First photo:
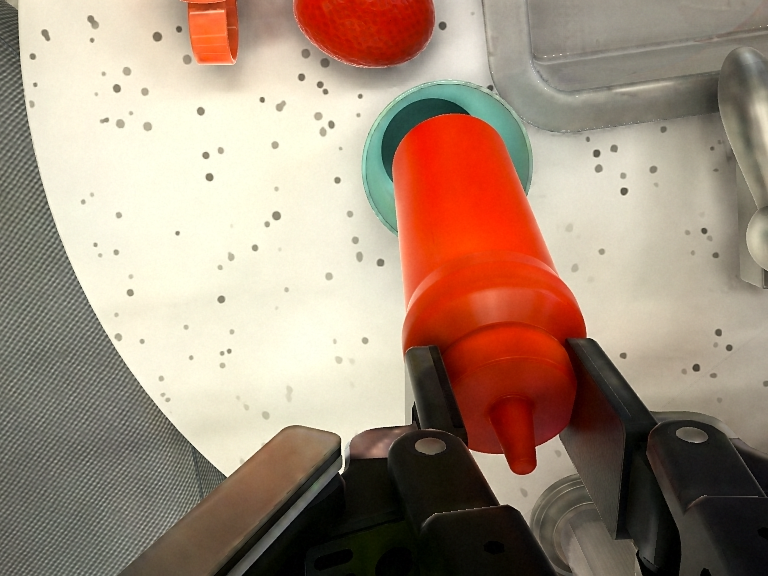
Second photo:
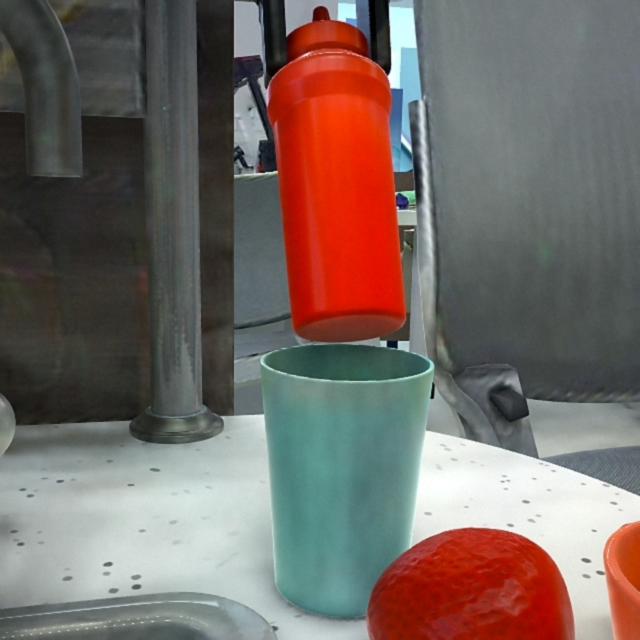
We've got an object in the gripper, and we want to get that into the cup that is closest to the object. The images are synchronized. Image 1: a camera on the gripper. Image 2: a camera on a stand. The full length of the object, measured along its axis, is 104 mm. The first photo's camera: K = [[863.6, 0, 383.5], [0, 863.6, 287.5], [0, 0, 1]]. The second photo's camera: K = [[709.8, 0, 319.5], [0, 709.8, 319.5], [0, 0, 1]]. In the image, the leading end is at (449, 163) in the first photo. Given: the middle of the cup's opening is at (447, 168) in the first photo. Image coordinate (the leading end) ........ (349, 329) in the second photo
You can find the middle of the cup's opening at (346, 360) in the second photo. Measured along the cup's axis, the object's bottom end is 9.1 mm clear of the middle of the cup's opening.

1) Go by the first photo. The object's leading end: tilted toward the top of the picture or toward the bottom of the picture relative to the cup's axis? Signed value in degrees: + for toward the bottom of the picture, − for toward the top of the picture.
-26

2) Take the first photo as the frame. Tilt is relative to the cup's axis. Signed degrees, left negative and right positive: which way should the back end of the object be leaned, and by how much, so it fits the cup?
-3°

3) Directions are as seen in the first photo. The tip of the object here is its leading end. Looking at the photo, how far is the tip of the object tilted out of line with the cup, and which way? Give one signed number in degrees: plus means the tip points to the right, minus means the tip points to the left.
-3°

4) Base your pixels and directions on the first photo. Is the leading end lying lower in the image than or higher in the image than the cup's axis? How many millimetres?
Higher, 2.2 mm
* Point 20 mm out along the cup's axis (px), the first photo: (453, 175)
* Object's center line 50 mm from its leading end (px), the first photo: (477, 278)
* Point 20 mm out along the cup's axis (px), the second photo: (348, 288)
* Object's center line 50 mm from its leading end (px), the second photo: (334, 165)
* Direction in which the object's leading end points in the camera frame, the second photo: [0.08, 0.96, -0.28]
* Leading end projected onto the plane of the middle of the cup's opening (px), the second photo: (348, 362)
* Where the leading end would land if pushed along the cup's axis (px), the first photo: (446, 160)

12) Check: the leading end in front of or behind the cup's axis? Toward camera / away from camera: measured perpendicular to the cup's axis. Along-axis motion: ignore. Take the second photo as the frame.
In front
